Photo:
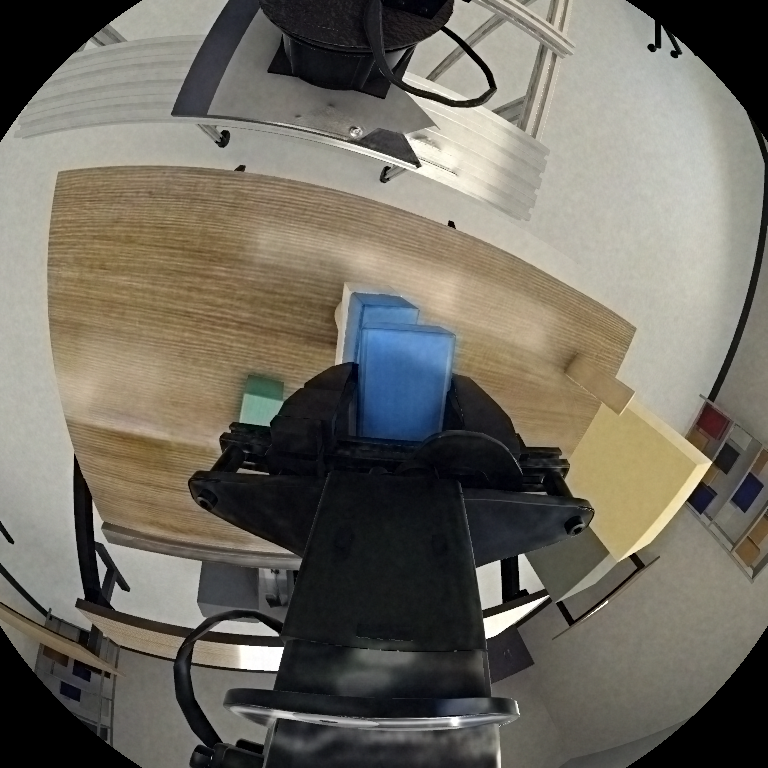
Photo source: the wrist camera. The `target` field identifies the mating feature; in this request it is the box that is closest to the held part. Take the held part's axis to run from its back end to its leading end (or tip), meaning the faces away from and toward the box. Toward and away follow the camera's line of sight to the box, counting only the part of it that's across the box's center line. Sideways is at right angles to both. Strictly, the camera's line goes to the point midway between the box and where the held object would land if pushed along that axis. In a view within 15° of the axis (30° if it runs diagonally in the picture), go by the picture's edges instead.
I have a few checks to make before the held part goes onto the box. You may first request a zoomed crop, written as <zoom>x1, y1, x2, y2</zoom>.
<zoom>300, 270, 570, 540</zoom>
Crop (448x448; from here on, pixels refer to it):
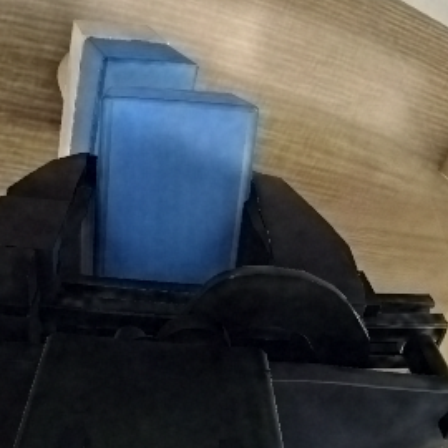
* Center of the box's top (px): [135, 155]
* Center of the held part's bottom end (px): [163, 208]
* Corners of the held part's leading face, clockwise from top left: [110, 83], [234, 93], [208, 316], [99, 308]
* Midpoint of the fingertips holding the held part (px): [166, 204]
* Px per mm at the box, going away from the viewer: 2.9
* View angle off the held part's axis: 18°
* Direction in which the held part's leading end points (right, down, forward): [0.04, -0.28, 0.96]
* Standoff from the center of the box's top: 31 mm
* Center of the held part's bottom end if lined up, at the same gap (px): [163, 207]
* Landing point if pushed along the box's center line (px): [135, 156]

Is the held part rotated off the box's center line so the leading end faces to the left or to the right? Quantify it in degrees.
Right, 8°

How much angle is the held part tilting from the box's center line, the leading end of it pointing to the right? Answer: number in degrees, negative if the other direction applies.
+8

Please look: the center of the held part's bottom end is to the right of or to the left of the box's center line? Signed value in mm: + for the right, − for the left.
0

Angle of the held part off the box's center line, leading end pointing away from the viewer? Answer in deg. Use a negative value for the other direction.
+18

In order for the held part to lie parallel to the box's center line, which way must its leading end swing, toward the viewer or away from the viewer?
Toward

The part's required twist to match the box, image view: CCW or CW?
CW

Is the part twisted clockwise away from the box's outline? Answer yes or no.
No
